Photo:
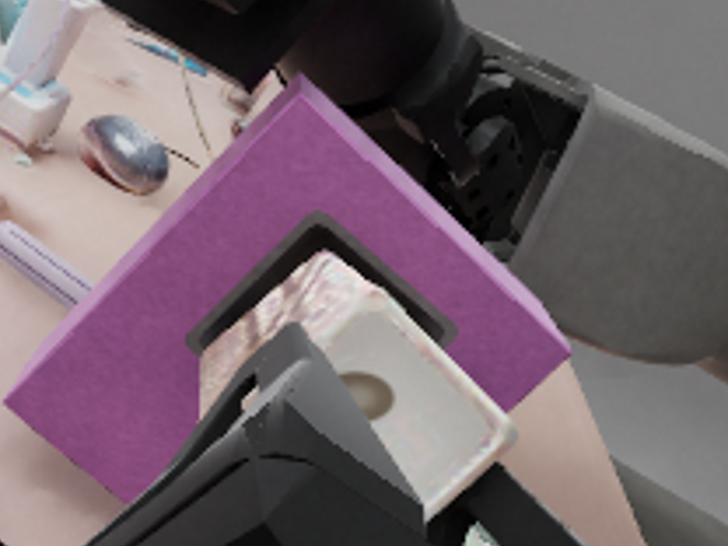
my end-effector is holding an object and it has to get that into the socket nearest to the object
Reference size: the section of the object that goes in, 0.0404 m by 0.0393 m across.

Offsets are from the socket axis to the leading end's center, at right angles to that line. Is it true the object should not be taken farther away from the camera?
No
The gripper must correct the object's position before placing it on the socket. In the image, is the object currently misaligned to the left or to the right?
To the left
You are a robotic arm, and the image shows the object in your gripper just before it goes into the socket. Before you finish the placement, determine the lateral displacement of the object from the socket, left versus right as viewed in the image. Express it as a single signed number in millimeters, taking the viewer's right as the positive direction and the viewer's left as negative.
-2 mm
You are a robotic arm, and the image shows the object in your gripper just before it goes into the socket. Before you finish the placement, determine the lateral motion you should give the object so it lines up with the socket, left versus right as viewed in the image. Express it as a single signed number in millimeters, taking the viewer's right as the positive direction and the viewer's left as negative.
+2 mm
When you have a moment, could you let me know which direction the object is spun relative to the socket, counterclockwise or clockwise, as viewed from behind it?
Clockwise
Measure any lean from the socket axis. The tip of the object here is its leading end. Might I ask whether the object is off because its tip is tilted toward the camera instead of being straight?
No
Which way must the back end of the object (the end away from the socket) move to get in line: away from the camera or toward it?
Away from the camera
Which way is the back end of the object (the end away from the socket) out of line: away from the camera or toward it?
Toward it
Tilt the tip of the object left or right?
Right
